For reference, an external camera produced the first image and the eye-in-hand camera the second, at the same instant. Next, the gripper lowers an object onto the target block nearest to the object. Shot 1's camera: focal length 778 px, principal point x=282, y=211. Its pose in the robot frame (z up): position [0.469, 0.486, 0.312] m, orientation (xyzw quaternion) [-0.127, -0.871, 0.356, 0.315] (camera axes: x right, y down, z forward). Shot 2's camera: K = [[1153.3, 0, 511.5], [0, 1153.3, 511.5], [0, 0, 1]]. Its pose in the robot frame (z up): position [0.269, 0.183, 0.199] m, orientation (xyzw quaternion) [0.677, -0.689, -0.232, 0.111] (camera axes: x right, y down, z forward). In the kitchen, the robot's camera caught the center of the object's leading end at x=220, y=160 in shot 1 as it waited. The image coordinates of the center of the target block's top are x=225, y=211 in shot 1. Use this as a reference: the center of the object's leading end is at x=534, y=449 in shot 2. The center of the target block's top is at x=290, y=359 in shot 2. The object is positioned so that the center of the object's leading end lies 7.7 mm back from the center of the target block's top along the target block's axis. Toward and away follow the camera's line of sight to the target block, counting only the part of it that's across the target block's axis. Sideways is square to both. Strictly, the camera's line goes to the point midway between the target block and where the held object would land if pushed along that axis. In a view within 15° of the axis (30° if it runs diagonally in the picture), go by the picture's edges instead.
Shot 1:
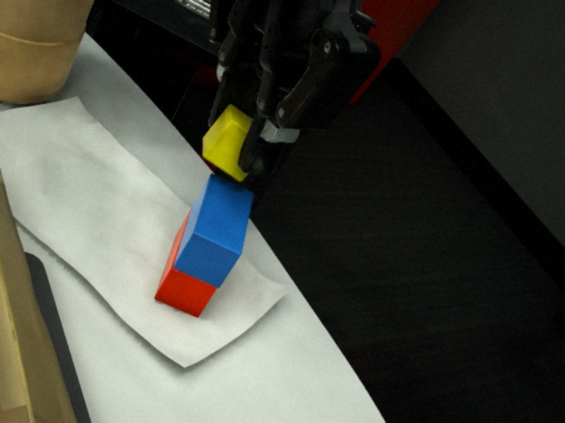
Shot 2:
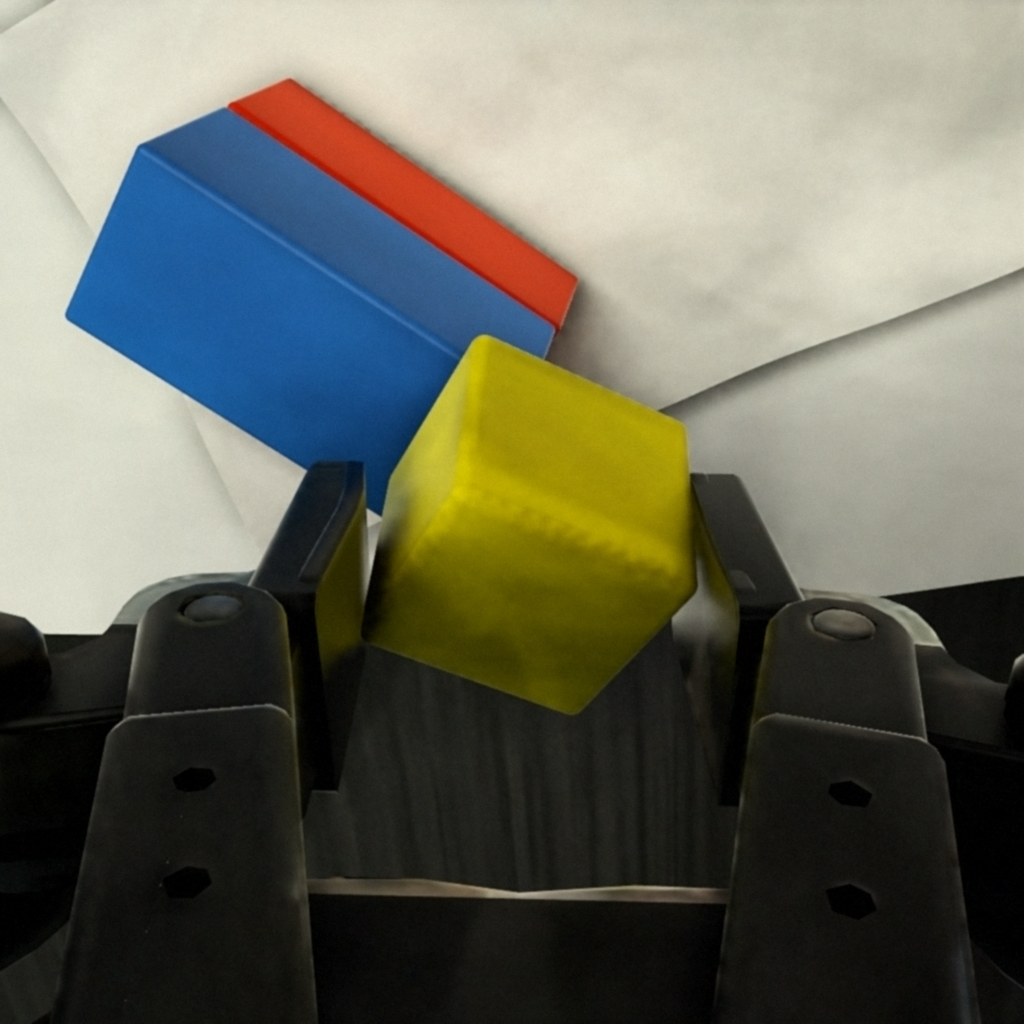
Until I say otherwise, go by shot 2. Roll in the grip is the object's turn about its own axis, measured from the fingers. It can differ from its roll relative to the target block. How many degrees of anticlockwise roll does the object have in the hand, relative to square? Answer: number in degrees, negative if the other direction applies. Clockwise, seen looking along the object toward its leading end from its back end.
-26
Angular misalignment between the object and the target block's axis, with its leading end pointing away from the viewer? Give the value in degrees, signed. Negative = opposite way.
-11
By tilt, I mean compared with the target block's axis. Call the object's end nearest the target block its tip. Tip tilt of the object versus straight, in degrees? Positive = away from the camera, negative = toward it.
-11°
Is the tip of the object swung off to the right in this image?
No.
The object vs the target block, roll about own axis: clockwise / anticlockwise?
anticlockwise
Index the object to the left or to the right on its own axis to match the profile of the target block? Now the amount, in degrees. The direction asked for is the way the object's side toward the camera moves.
right, 4°
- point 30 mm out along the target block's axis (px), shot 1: x=249, y=172
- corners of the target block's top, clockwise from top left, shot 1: x=211, y=171, x=254, y=192, x=242, y=254, x=193, y=232
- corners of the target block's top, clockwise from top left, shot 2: x=136, y=139, x=531, y=399, x=424, y=549, x=58, y=319
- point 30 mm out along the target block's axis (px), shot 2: x=201, y=455
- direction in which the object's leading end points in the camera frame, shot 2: [0.06, -0.70, 0.71]
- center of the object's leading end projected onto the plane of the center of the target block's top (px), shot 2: x=542, y=425
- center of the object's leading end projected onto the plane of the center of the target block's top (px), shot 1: x=215, y=170
